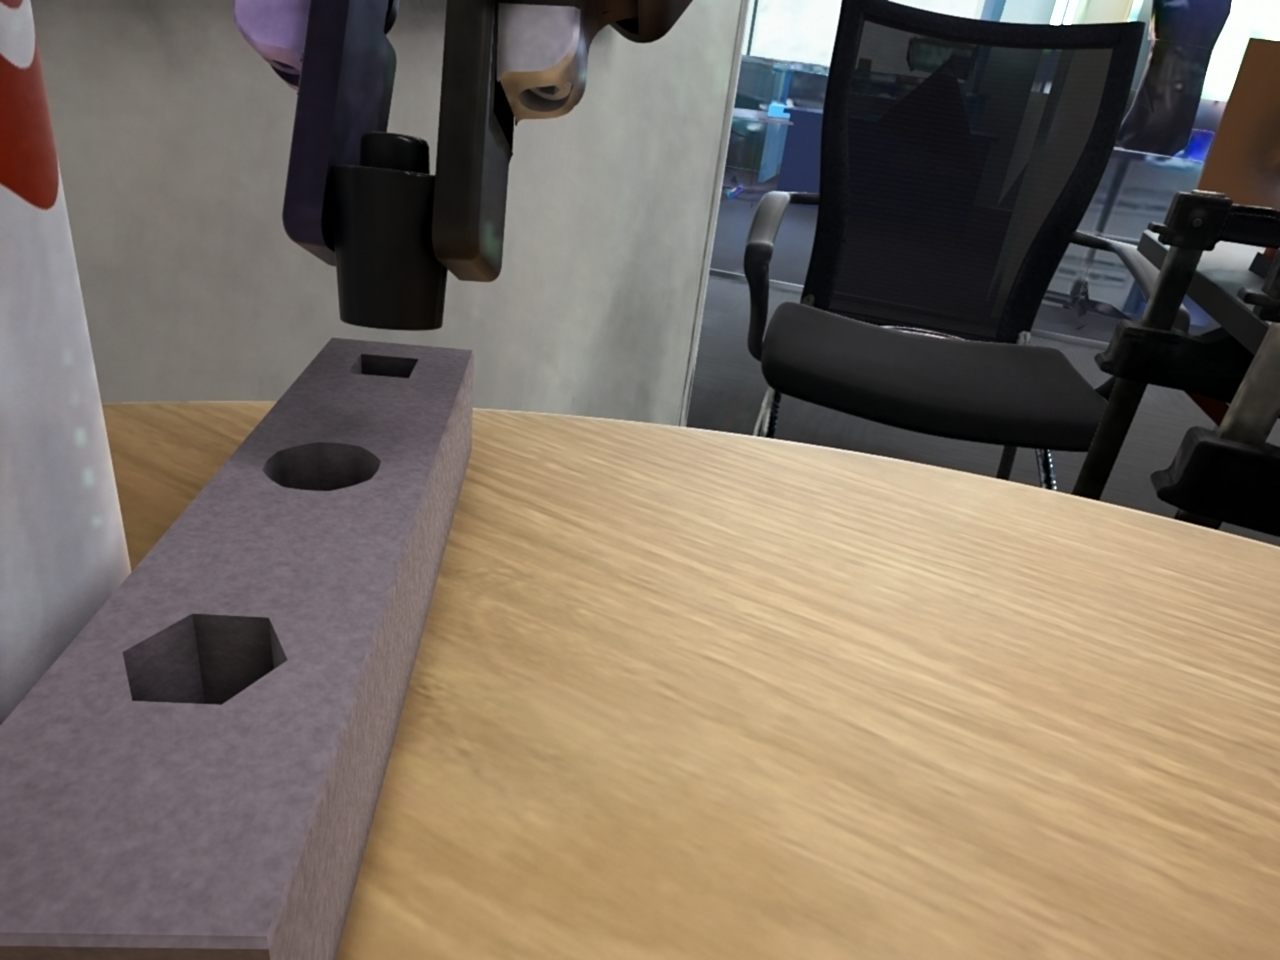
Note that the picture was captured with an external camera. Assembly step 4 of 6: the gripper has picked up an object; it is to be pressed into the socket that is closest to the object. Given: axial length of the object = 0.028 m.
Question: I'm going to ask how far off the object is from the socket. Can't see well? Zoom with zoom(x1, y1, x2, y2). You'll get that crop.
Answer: zoom(130, 40, 640, 550)
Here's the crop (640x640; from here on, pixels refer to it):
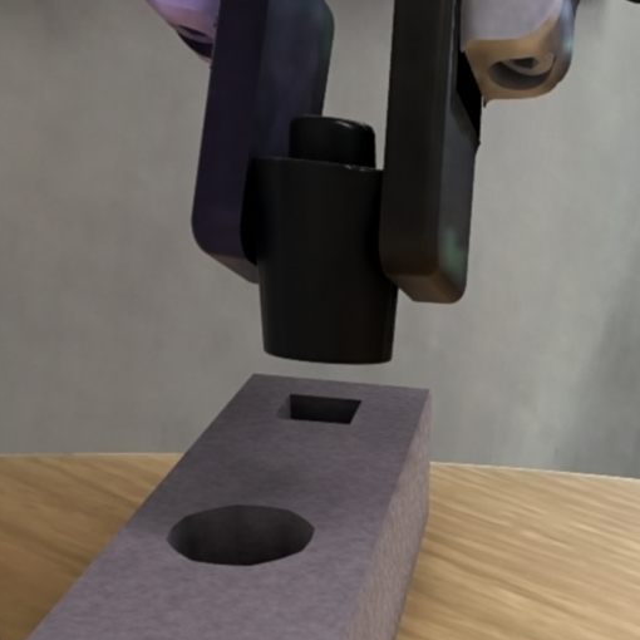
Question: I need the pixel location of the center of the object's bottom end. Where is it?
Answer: (328, 356)
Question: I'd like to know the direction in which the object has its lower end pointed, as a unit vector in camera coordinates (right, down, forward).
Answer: [-0.10, 0.96, 0.27]
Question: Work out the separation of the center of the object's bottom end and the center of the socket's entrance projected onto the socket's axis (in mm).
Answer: 24.7 mm
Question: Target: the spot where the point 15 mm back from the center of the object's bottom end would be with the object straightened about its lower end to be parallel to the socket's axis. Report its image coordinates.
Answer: (326, 235)
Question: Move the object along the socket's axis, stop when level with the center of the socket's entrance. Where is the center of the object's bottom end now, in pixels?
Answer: (331, 531)
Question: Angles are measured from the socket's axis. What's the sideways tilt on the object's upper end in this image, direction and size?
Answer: Right, 2°
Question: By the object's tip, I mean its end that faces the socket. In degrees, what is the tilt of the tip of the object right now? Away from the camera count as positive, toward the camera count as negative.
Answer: -11°
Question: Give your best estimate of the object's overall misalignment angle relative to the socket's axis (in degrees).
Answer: 11°
